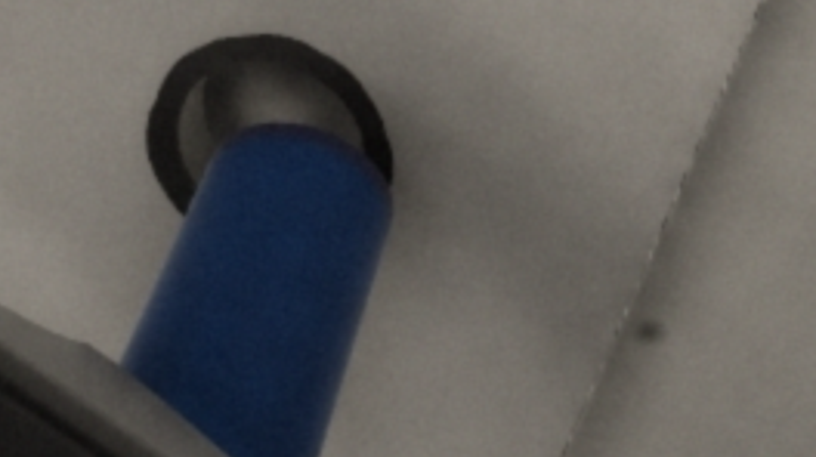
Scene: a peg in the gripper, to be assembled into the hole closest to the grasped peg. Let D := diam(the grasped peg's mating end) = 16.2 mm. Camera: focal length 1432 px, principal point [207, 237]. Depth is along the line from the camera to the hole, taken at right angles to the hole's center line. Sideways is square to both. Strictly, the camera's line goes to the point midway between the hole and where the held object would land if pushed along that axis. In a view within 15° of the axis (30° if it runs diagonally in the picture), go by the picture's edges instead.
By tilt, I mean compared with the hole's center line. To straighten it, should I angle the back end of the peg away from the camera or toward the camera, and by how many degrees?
Toward the camera, 13 degrees
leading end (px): [300, 192]
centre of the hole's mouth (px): [268, 151]
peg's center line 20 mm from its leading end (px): [233, 369]
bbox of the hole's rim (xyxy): [176, 60, 363, 237]
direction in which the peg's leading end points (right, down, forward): [0.30, -0.69, 0.66]
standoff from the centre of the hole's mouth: 4.2 mm
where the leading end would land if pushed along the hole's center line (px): [313, 170]
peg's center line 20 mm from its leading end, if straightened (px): [231, 320]
